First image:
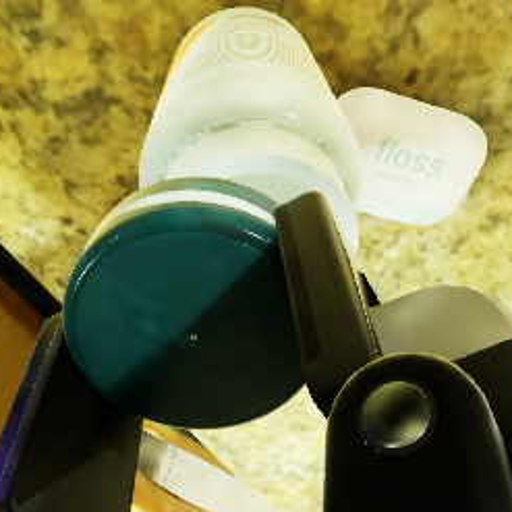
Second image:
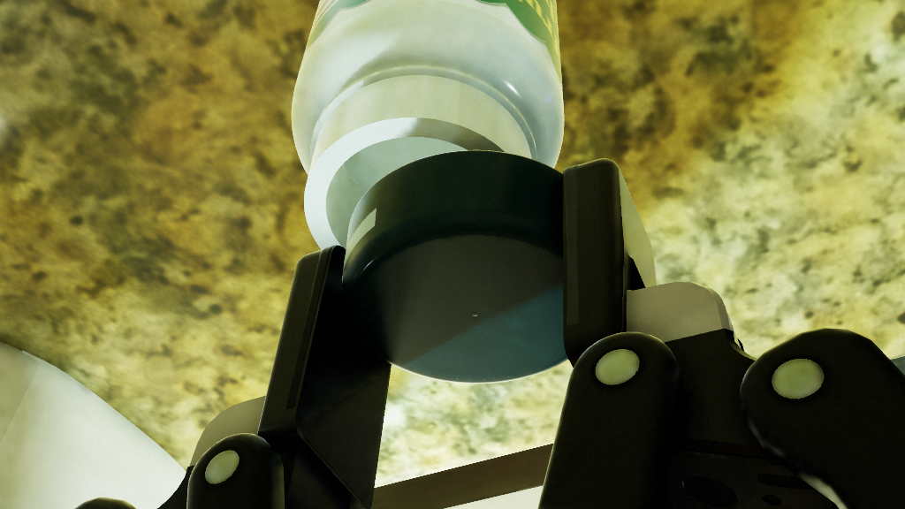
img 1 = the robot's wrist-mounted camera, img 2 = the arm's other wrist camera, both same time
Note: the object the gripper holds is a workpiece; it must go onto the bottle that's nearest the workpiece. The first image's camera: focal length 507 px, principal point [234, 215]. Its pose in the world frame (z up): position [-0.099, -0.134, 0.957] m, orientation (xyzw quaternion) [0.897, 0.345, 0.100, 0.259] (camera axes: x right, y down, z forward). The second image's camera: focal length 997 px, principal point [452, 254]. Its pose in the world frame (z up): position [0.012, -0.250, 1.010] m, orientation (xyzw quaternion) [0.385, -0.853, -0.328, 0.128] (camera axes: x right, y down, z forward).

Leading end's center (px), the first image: [202, 284]
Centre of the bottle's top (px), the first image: [255, 248]
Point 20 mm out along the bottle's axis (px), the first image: [259, 325]
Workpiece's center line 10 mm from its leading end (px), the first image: [196, 319]
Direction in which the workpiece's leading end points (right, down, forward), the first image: [0.03, -0.42, 0.91]
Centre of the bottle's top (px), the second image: [418, 214]
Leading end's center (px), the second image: [475, 241]
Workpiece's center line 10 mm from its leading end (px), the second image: [475, 290]
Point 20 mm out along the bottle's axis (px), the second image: [410, 297]
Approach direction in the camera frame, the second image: [0.03, -0.66, 0.75]
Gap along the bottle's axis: 8 mm
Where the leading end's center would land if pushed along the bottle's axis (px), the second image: [475, 210]
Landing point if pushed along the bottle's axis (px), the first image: [204, 256]
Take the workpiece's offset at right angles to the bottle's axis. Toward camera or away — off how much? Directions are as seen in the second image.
1 mm toward the camera.
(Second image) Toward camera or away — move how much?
1 mm away from the camera.
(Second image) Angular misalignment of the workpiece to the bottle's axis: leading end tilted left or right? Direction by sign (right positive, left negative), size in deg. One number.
-1
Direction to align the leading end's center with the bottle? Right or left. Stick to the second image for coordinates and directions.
Left
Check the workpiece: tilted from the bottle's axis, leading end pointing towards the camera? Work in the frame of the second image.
Yes
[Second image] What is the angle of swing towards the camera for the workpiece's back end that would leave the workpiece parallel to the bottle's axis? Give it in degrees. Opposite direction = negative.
8
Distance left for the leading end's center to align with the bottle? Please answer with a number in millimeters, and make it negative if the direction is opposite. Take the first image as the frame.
-9
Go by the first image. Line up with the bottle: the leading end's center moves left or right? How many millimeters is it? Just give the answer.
9 mm right
